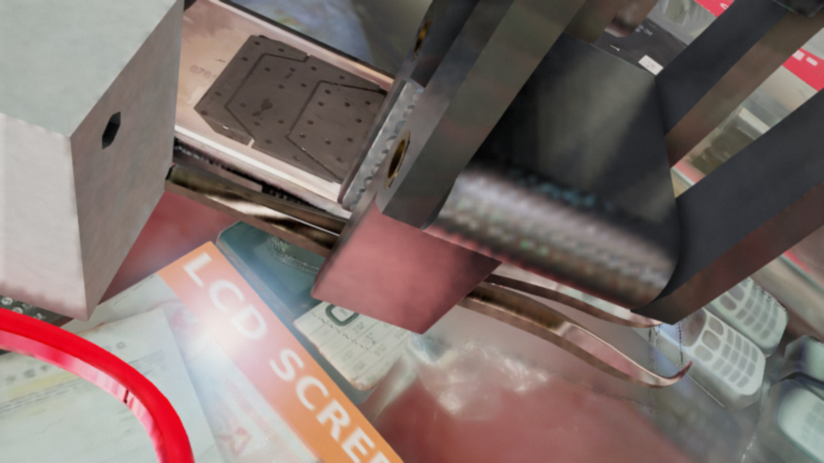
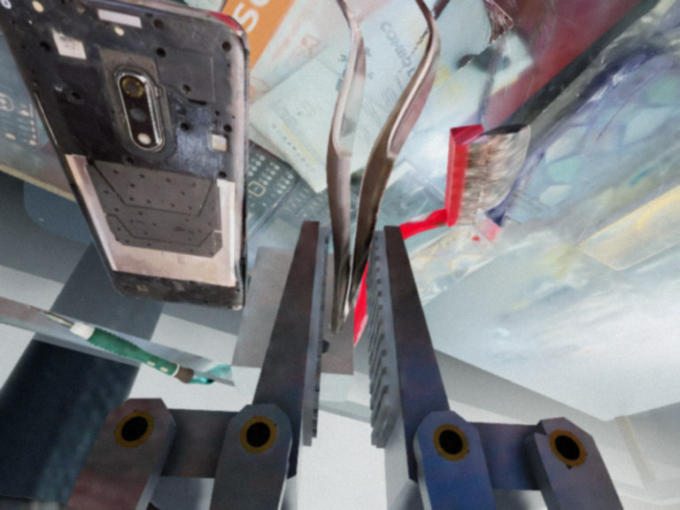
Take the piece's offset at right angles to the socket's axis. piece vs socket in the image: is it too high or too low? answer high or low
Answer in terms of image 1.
low

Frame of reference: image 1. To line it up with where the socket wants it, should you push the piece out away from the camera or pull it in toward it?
Push out

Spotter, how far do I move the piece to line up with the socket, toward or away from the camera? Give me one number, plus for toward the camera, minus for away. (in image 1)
-2.4 mm
